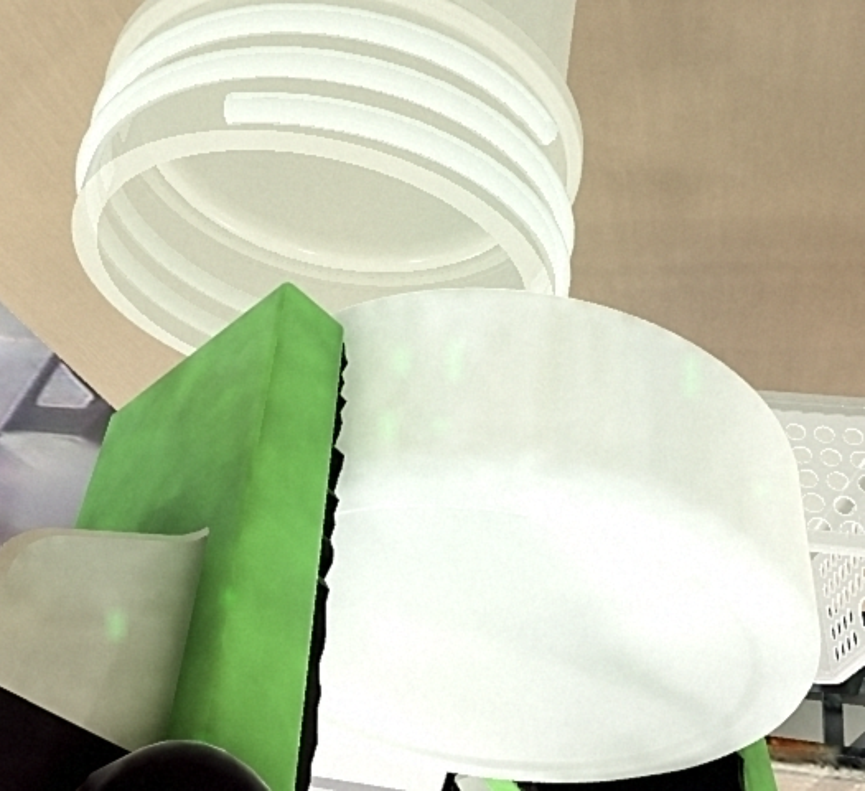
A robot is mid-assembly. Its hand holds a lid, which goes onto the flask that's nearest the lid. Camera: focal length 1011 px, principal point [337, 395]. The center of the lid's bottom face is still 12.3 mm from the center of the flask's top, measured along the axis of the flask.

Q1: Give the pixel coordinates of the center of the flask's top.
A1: [309, 290]
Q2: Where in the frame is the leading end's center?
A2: [492, 488]
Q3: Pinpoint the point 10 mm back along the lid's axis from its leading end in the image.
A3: [483, 576]
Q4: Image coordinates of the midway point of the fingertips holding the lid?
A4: [459, 523]
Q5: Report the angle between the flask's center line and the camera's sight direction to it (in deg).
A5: 60
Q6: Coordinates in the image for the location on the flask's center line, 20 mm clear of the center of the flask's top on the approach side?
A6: [265, 487]
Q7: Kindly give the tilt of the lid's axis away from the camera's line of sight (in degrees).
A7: 54
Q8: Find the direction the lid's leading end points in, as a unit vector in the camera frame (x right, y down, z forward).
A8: [0.18, -0.75, 0.64]
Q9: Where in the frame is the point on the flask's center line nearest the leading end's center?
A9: [283, 407]
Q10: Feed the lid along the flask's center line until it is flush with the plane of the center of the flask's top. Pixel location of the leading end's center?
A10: [505, 376]
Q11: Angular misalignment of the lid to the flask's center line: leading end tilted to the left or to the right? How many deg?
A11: 1° right
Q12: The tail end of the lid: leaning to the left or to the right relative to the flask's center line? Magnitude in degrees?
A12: 1° left
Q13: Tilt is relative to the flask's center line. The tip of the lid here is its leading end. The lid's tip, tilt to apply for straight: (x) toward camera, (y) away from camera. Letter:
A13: x
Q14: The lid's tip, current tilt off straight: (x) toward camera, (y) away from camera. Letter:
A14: y
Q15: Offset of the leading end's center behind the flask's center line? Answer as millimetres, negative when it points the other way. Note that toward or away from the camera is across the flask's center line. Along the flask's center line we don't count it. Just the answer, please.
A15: 11.0
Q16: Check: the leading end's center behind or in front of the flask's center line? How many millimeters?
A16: 11.0 mm behind
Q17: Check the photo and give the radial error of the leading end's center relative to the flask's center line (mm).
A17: 23.2
